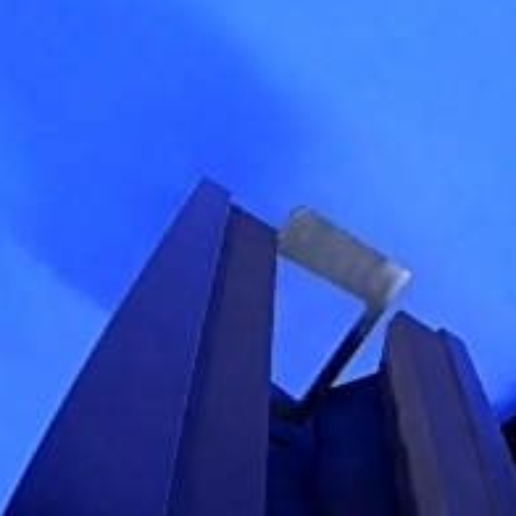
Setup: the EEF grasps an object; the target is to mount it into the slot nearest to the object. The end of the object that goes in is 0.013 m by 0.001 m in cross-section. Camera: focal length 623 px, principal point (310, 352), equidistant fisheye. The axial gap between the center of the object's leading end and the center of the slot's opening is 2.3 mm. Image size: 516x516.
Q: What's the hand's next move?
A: Swing the object's rear end 3 degrees towards the camera, pivoting on its leading end. Turn it 18 degrees clockwise, as seen from its rear end. Shift the object 2 mm left and 3 mm towards the camera. Then guide it straight in.
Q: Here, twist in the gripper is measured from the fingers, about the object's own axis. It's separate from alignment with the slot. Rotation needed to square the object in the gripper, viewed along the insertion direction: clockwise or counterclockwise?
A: Clockwise
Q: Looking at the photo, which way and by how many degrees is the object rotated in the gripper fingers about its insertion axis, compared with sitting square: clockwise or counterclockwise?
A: counterclockwise, 18°
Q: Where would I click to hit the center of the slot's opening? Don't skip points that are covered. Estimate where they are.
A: (245, 424)
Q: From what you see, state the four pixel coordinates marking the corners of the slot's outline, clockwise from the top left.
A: (202, 400), (285, 439), (287, 448), (202, 408)
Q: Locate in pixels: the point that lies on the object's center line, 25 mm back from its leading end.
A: (364, 277)
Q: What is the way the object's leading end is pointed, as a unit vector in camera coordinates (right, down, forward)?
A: [-0.56, 0.80, 0.24]
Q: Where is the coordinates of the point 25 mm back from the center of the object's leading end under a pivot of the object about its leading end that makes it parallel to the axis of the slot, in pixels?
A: (363, 277)
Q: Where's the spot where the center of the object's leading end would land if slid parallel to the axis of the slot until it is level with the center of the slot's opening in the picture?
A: (260, 426)
